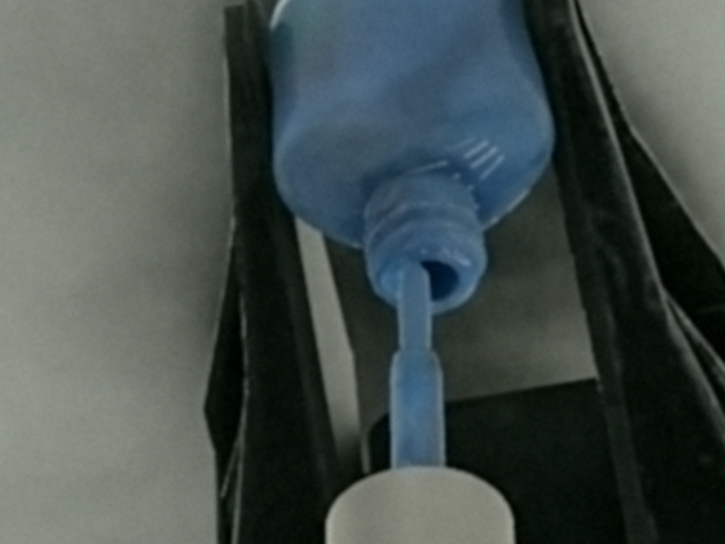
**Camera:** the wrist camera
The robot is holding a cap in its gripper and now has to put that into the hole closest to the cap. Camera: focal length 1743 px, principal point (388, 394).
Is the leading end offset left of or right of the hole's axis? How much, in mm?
left, 1.4 mm

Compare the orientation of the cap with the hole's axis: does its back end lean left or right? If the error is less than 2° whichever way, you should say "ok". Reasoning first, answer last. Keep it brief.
Leading end at (413, 266)
30 mm back along its center line: (418, 489)
If it were straight, that would be at (444, 503)
The difference has a component of 23.3 px left
At about 10.87 px/mm, that's 23.3 / 10.87 = 2.1 mm
Its back end leans asin(2.1 / 30) = 4° that way, so its leading end points right
Final answer: left

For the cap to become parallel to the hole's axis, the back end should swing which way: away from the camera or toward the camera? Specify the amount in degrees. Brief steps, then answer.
If it were straight, the cap would be seen about 47° from end-on
It's seen about 43° from end-on
Its back end leans 47 - 43 = 4° toward the camera, so its leading end points away from the camera
Final answer: away, 4°

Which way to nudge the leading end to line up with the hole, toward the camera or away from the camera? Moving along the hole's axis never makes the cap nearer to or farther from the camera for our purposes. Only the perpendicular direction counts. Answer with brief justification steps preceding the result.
Leading end at (413, 266), hole at (428, 281)
Gap along the axis ≈ 1.5 mm
Pushed straight in, it lands at (412, 255)
Its miss has a component of 28.5 px toward the camera
Scale that way ≈ 6.48 px/mm
Offset = 28.5 / 6.48 = 4.4 mm
Final answer: away
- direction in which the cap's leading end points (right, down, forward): [-0.01, -0.73, 0.68]
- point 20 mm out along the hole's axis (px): (449, 431)
